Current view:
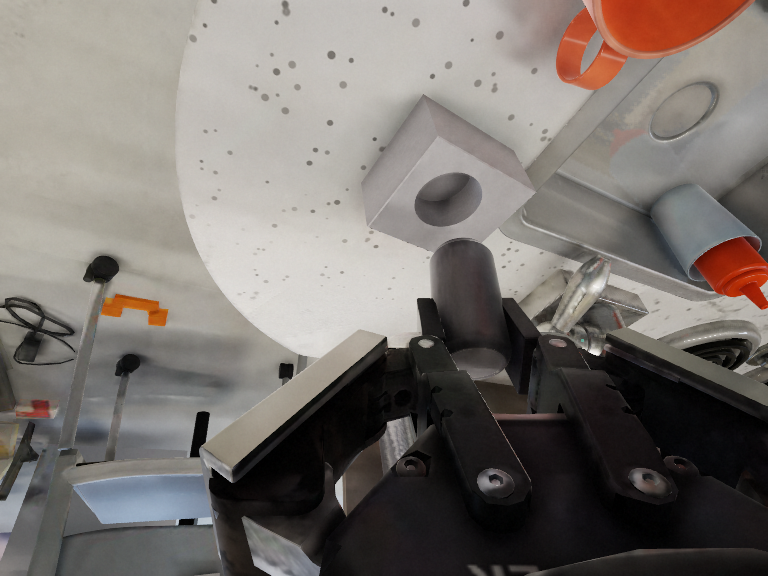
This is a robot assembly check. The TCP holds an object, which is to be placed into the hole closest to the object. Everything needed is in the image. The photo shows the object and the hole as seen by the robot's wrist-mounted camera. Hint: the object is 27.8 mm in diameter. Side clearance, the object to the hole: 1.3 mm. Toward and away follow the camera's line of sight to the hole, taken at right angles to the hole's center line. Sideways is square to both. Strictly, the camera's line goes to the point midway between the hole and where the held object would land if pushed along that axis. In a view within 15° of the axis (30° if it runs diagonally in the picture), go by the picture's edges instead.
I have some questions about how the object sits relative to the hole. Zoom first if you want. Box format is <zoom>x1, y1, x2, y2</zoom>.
<zoom>320, 100, 600, 380</zoom>
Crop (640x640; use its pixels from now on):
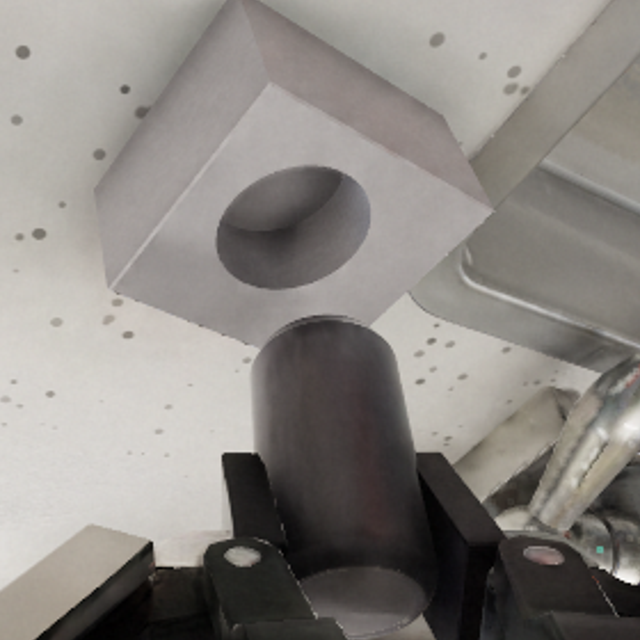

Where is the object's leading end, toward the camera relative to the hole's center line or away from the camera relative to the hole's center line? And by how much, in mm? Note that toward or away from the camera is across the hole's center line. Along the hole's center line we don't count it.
15 mm away

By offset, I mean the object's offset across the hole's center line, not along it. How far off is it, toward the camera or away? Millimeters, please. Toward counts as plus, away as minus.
-15 mm

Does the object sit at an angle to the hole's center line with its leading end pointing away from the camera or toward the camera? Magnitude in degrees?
5.8 degrees away

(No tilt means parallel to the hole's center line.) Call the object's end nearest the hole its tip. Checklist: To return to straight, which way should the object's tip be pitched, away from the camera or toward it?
The tip should be pitched 5.8° toward the camera.

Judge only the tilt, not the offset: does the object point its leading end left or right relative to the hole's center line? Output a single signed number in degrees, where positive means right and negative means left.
+7.1
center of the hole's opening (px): [293, 231]
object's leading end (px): [320, 360]
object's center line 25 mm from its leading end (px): [333, 460]
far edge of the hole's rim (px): [309, 283]
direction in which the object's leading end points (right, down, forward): [0.03, -0.75, 0.66]
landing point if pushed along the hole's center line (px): [297, 286]
